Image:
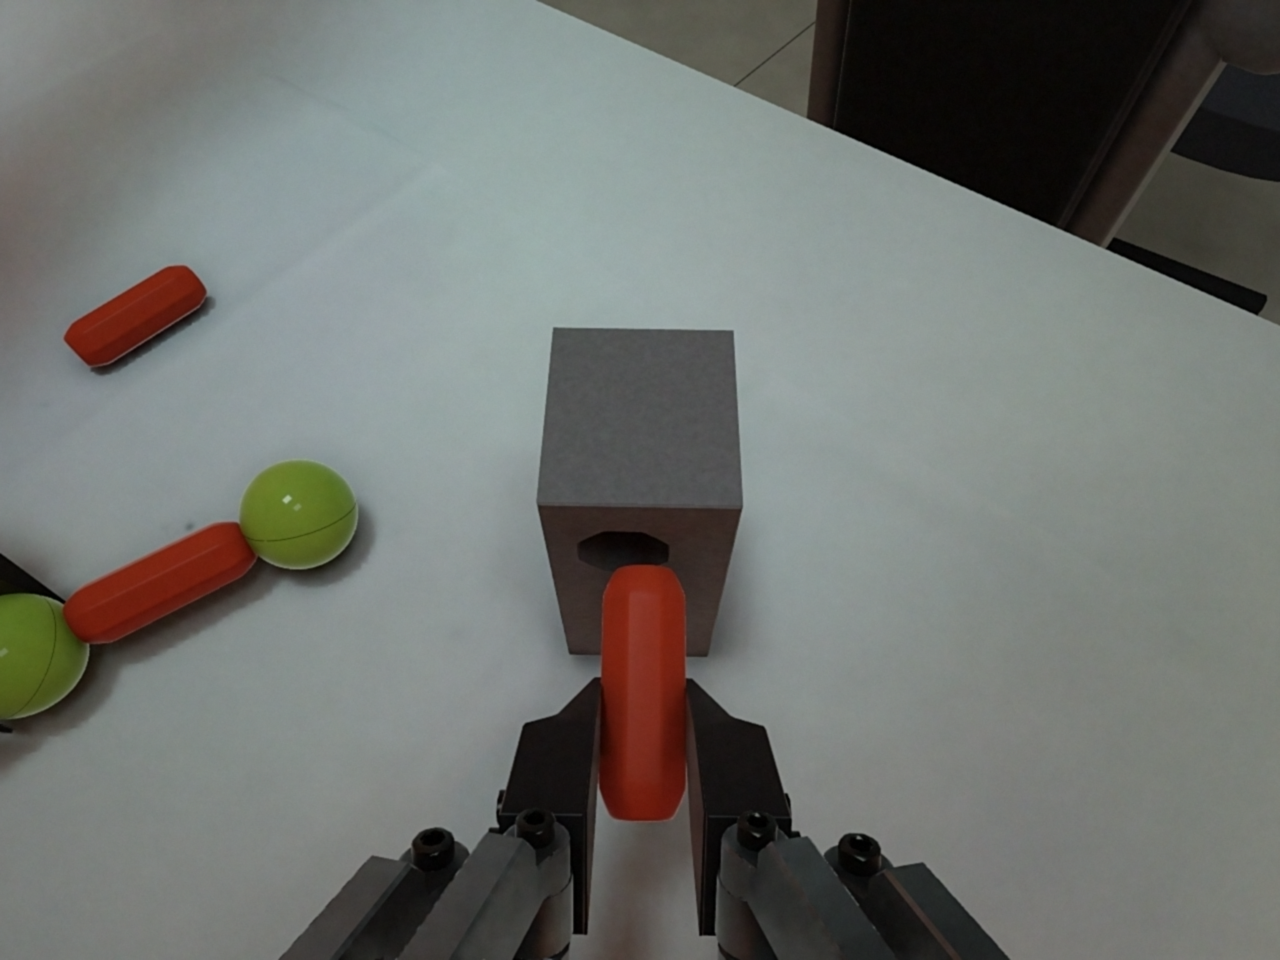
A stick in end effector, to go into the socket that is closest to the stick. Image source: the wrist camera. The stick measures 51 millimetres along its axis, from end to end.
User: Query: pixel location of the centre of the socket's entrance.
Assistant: x=623, y=552
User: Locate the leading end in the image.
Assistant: x=644, y=570
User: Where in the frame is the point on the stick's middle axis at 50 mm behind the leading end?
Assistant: x=641, y=815
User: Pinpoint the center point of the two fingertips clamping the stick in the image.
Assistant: x=643, y=687
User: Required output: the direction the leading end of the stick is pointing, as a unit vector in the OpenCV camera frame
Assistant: [0.01, -0.95, 0.32]
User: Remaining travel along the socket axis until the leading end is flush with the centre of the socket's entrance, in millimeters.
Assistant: 7.1 mm
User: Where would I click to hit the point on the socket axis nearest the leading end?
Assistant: x=622, y=580
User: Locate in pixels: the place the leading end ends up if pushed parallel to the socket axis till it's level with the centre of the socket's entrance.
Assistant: x=644, y=541
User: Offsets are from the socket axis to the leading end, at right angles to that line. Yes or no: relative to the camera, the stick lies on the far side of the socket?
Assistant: No
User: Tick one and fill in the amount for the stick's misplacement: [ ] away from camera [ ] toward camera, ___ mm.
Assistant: Toward camera, 6.1 mm
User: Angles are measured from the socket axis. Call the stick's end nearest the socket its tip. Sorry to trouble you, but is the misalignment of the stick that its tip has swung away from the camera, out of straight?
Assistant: No
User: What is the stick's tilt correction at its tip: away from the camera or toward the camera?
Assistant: The tip needs 12° away from the camera.
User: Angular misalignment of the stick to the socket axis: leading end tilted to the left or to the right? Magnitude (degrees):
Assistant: Left, 1°
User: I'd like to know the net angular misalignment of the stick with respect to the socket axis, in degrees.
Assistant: 12°
